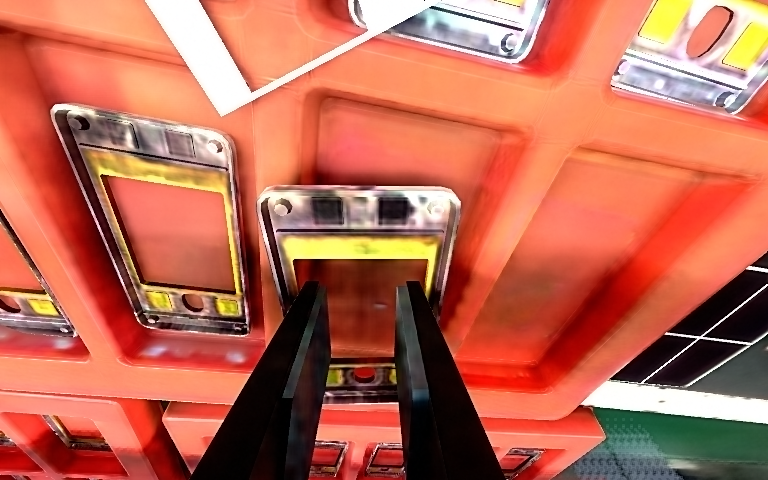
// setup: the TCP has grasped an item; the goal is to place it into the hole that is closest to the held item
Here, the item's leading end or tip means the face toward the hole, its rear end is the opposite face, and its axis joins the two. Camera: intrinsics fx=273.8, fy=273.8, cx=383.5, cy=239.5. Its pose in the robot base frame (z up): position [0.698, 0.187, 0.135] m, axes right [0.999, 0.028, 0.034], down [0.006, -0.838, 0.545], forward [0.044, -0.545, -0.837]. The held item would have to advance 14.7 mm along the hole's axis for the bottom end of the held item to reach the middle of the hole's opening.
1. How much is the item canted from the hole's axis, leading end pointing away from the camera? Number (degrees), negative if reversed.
0

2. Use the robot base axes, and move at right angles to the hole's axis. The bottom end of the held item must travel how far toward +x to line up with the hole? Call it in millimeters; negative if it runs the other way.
+6.1

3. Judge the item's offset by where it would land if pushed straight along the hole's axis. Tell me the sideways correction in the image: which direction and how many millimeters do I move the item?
Right, 6.1 mm

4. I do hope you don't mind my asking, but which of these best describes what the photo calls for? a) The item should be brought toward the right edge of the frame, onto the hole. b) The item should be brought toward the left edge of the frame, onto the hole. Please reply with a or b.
a

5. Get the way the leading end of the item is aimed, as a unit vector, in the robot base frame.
[0.00, 0.00, -1.00]

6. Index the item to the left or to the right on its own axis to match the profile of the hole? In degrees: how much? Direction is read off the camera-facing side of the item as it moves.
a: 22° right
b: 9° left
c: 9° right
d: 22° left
c

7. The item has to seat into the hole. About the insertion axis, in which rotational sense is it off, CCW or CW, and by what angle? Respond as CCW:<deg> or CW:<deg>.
CCW:9

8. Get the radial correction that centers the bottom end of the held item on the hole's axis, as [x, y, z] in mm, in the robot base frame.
[6.1, 0.1, 0.0]

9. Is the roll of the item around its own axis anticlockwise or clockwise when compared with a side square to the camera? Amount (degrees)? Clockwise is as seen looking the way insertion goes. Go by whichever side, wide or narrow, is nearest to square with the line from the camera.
2° anticlockwise
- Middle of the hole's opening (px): (380, 287)
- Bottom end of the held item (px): (363, 317)
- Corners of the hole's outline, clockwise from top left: (297, 82), (535, 130), (419, 384), (294, 375)
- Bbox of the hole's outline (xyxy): [294, 82, 535, 384]
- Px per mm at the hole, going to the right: 2.6
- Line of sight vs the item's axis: 49°
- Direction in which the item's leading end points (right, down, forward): [-0.03, -0.55, 0.84]
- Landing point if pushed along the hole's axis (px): (364, 287)
